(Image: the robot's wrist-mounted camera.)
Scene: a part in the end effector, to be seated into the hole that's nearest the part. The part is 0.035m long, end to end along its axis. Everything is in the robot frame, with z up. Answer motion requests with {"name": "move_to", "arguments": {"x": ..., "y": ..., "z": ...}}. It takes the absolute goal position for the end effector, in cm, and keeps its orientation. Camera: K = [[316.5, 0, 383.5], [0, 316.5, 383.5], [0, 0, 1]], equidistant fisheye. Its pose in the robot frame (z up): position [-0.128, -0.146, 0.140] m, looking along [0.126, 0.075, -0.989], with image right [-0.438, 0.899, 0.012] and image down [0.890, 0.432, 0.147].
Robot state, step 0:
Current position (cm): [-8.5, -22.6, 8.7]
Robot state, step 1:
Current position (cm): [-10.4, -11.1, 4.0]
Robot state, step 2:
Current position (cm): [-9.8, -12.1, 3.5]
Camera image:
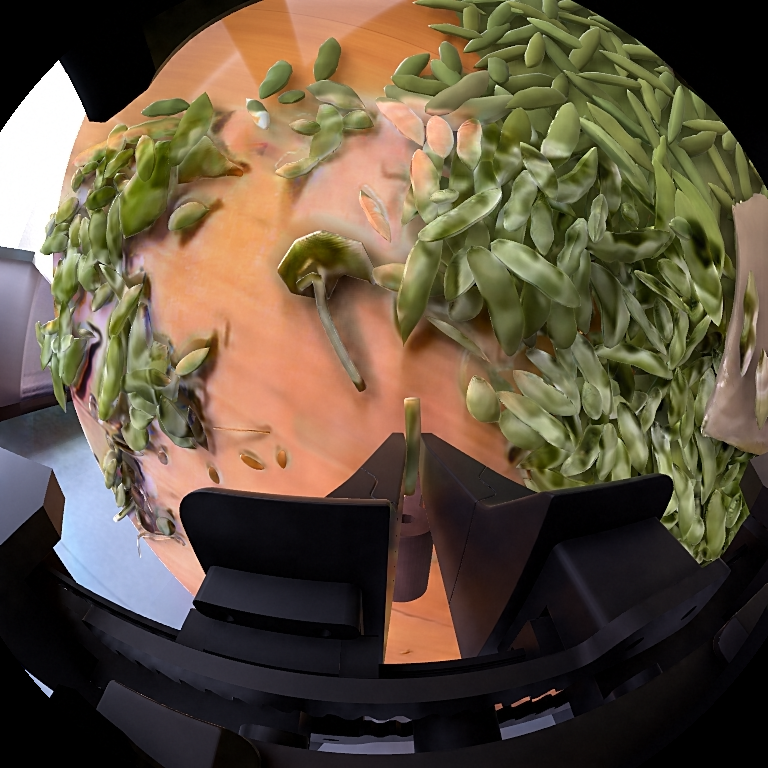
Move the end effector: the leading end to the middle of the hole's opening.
{"name": "move_to", "arguments": {"x": -9.0, "y": -11.8, "z": 3.9}}

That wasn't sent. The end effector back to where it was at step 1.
{"name": "move_to", "arguments": {"x": -10.4, "y": -11.1, "z": 4.0}}
